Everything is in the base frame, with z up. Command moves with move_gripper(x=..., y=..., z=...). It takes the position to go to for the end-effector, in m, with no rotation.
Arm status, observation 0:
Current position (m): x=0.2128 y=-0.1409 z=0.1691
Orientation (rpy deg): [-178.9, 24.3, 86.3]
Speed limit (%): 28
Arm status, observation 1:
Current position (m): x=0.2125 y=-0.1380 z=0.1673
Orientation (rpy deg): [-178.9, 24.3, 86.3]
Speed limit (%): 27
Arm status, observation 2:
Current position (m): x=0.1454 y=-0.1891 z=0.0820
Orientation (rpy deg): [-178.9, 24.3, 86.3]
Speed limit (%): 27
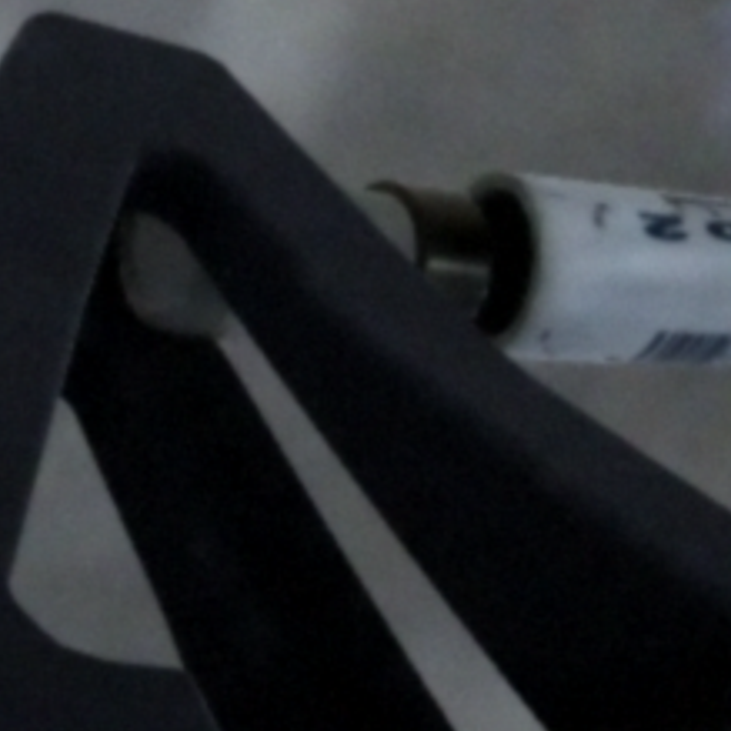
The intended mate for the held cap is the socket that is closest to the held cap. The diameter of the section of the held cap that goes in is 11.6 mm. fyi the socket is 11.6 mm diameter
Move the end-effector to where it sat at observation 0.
move_gripper(x=0.2128, y=-0.1409, z=0.1691)
